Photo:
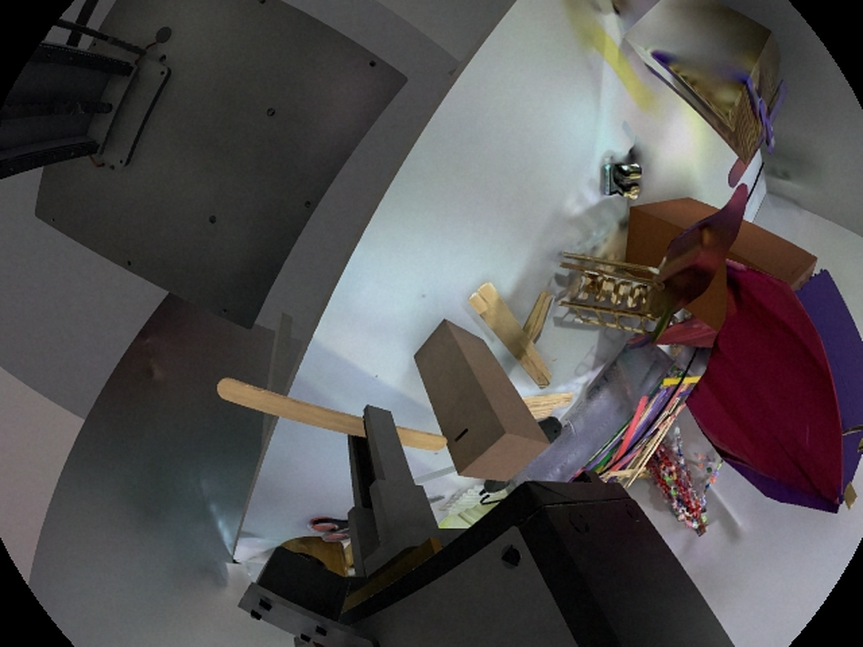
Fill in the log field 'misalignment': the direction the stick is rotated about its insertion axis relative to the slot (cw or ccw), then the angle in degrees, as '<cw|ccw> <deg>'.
ccw 11
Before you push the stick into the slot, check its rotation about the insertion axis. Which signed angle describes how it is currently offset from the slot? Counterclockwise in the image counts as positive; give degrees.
+11°
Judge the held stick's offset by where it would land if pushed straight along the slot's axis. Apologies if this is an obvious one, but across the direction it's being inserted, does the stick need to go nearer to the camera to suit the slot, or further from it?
nearer
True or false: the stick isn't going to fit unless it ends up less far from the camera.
True
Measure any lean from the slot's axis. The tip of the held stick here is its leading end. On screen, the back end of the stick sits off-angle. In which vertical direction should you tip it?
Up
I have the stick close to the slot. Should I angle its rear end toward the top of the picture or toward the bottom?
Top
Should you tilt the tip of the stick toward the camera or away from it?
away
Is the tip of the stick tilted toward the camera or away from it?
toward
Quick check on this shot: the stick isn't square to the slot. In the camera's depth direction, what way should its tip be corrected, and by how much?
Away from the camera, 3°
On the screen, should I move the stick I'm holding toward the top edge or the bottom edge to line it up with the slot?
top
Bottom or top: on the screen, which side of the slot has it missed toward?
bottom
